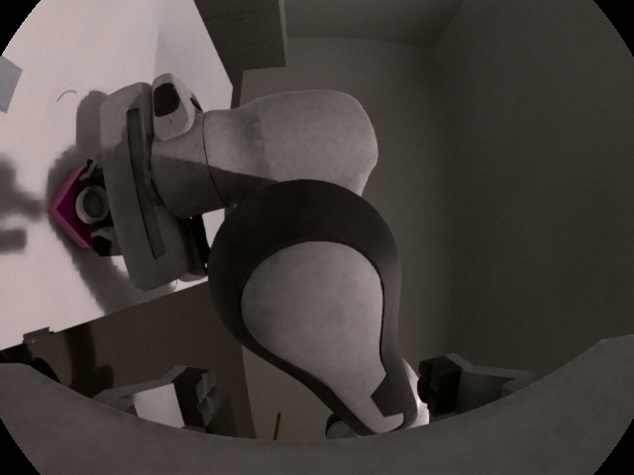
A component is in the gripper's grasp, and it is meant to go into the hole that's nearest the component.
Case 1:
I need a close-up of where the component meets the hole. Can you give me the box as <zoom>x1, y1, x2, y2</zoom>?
<zoom>30, 160, 130, 260</zoom>
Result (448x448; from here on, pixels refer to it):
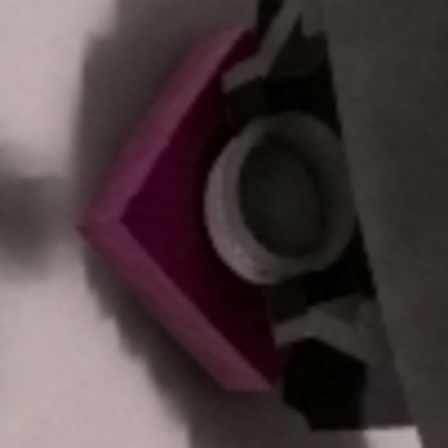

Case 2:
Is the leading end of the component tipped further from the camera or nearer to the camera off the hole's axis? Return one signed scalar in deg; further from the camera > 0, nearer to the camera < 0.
17

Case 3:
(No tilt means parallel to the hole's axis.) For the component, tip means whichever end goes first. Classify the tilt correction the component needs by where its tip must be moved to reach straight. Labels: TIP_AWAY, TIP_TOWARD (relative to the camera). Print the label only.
TIP_TOWARD

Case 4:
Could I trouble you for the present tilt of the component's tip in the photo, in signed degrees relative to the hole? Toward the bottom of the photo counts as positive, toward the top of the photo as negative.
+9°

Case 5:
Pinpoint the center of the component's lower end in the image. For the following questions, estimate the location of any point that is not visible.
(266, 209)

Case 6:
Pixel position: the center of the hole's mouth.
(252, 195)

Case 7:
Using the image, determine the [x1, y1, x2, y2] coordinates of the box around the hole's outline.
[193, 111, 307, 280]

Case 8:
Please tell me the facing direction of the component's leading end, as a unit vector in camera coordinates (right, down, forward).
[-0.95, 0.13, 0.29]

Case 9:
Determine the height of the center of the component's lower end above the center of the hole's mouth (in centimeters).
0.76

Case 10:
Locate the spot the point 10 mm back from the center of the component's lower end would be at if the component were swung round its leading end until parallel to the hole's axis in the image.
(289, 205)

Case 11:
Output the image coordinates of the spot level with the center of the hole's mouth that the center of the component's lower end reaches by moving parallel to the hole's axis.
(249, 212)
